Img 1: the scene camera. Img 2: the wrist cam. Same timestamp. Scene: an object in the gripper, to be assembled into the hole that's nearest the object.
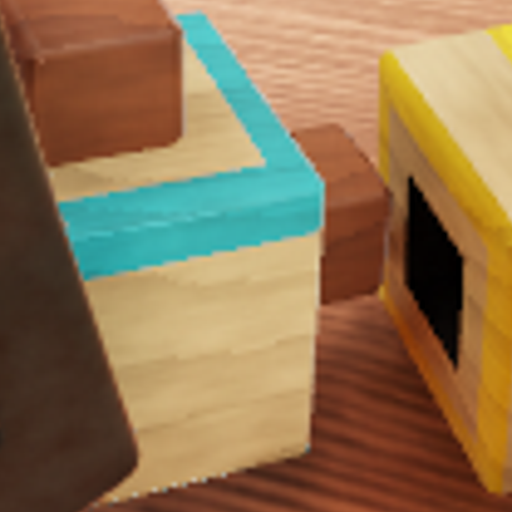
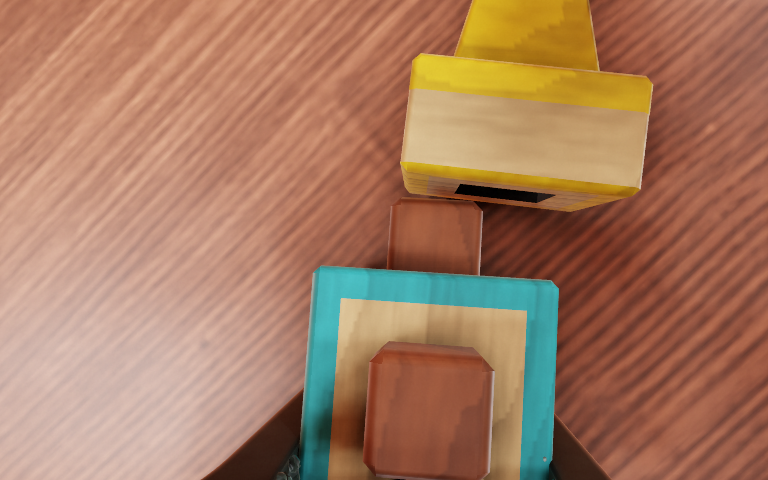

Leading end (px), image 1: [366, 206]
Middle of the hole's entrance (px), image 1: [432, 272]
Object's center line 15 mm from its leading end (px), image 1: [221, 235]
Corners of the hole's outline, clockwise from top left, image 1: [406, 169], [464, 259], [458, 376], [403, 283]
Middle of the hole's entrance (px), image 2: [501, 194]
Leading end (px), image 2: [436, 204]
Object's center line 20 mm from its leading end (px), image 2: [428, 333]
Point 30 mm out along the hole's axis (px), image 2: [478, 383]
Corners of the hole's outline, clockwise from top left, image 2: [459, 183], [557, 195], [536, 203], [453, 193]
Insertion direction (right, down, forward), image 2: [0.12, -0.99, 0.01]
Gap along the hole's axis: 2.9 mm
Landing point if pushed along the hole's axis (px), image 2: [438, 186]
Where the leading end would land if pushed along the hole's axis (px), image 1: [394, 200]
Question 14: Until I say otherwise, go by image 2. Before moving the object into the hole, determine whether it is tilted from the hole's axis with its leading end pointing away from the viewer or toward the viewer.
Away
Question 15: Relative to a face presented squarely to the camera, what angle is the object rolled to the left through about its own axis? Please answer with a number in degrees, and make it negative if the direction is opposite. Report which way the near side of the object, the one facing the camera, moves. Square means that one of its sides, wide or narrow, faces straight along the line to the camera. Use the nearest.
-1
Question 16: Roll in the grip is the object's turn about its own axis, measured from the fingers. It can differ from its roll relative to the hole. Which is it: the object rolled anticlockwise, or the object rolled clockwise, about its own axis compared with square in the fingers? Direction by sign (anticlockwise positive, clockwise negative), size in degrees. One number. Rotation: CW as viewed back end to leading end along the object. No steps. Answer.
-1
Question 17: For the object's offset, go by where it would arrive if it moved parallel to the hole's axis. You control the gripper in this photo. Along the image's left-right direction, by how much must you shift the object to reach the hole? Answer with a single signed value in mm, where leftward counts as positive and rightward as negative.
-9.9 mm
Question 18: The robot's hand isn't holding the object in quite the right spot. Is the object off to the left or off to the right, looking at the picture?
It's off to the left.
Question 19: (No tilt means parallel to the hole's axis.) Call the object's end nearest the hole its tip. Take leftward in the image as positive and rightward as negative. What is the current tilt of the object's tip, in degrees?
4°
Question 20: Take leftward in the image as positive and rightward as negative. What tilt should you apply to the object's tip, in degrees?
-4°
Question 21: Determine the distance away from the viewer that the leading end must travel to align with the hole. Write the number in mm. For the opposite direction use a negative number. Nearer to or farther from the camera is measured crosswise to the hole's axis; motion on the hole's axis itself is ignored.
+2.1
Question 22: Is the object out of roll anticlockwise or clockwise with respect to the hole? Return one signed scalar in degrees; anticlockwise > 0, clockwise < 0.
+1
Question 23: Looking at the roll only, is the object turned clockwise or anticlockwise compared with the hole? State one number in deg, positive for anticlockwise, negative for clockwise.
+1
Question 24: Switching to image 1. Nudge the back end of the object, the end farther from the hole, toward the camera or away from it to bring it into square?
Away from it
